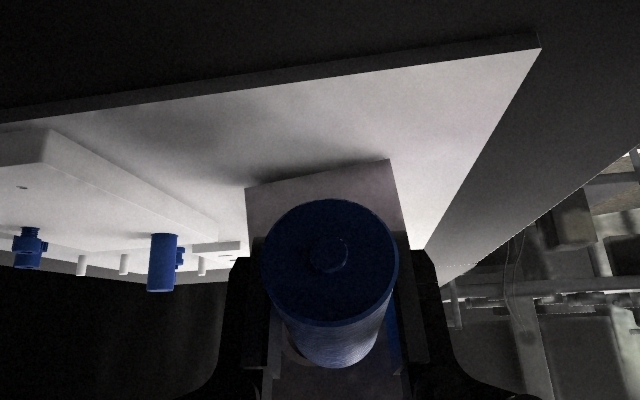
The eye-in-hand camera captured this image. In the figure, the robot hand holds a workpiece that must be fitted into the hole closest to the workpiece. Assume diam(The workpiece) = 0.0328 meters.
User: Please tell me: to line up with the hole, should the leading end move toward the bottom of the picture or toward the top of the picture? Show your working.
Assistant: Leading end at (334, 320), hole at (311, 323)
Gap along the axis ≈ 21.2 mm
Pushed straight in, it lands at (340, 320)
Its miss has a component of 3.8 px toward the top of the picture
Scale that way ≈ 2.46 px/mm
Offset = 3.8 / 2.46 = 1.5 mm
So: down

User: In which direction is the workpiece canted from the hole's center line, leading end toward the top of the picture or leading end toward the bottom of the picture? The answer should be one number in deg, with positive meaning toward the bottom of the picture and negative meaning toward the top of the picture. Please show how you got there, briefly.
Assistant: Leading end at (334, 320)
50 mm back along its center line: (330, 270)
If it were straight, that would be at (307, 323)
The difference has a component of 53.1 px toward the top of the picture
At about 4.11 px/mm, that's 53.1 / 4.11 = 12.9 mm
Its back end leans asin(12.9 / 50) = 15° that way, so its leading end points toward the bottom of the picture
So: 15

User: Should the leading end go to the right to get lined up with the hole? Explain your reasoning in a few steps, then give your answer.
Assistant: Leading end at (334, 320), hole at (311, 323)
Gap along the axis ≈ 21.2 mm
Pushed straight in, it lands at (340, 320)
Its miss has a component of 29.1 px to the right
Scale that way ≈ 2.31 px/mm
Offset = 29.1 / 2.31 = 12.6 mm
So: no

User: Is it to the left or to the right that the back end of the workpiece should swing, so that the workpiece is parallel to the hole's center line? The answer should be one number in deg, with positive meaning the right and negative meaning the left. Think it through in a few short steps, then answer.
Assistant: Leading end at (334, 320)
50 mm back along its center line: (330, 270)
If it were straight, that would be at (307, 323)
The difference has a component of 21.4 px to the right
At about 3.92 px/mm, that's 21.4 / 3.92 = 5.5 mm
Its back end leans asin(5.5 / 50) = 6° that way, so its leading end points to the left
So: -6

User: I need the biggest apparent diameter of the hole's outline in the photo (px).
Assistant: 82

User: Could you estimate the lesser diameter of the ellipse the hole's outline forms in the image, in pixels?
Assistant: 76
